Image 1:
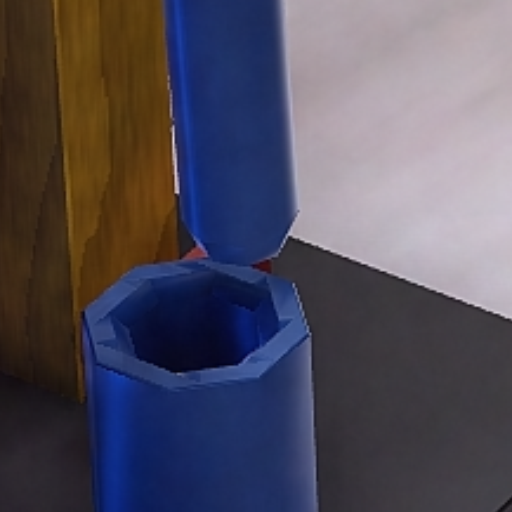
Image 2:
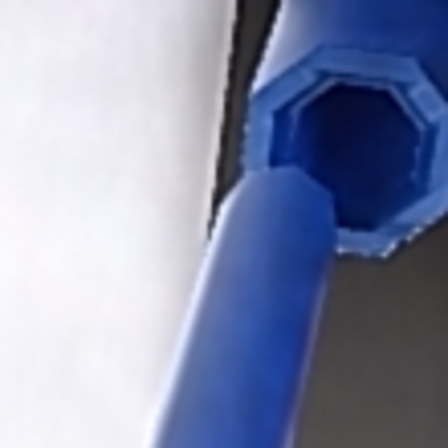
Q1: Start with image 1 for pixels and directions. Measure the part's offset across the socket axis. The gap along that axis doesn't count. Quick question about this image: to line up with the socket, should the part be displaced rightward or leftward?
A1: It should be displaced leftward.

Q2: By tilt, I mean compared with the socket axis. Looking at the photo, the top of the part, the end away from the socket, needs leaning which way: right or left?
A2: right

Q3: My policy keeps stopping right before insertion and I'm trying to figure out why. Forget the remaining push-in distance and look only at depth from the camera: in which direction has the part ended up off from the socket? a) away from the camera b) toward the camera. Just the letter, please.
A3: b
